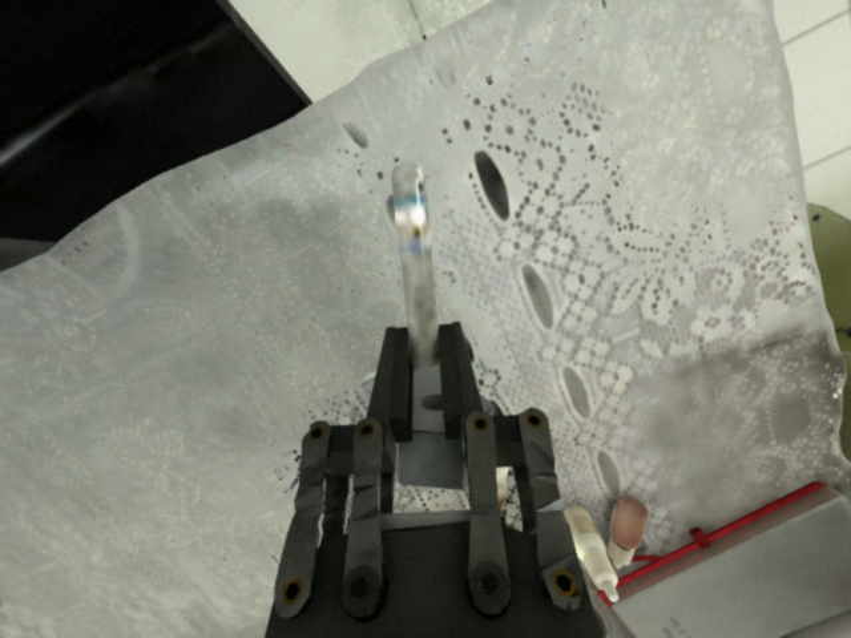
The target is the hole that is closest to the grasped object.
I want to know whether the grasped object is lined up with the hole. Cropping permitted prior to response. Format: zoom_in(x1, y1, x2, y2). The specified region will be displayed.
zoom_in(300, 220, 510, 430)
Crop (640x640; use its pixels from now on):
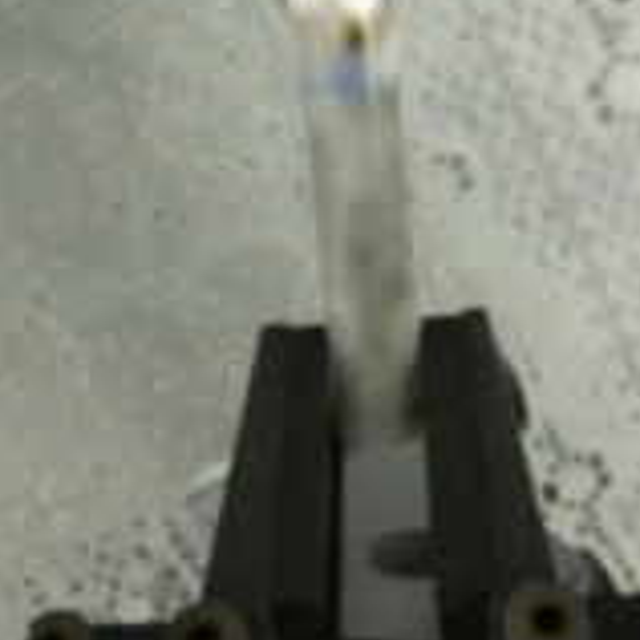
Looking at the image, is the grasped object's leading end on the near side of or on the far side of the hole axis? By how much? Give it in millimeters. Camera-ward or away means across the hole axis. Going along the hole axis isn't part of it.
Far side, 2.0 mm
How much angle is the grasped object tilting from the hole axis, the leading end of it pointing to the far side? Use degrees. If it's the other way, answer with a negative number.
4
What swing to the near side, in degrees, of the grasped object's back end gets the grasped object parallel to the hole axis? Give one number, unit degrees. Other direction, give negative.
-4
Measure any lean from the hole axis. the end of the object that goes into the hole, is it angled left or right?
right
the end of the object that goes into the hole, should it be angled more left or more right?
left
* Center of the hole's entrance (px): (413, 552)
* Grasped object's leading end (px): (383, 426)
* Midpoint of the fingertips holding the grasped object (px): (379, 369)
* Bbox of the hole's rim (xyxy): [366, 528, 461, 578]
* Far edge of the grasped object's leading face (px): (384, 405)
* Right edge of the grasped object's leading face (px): (430, 422)
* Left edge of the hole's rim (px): (366, 552)
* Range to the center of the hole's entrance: 18.4 cm
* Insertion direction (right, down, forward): [0.01, 0.96, 0.27]
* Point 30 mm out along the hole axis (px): (413, 402)
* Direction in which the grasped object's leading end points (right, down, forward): [0.09, 0.94, 0.33]
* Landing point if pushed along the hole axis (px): (385, 546)
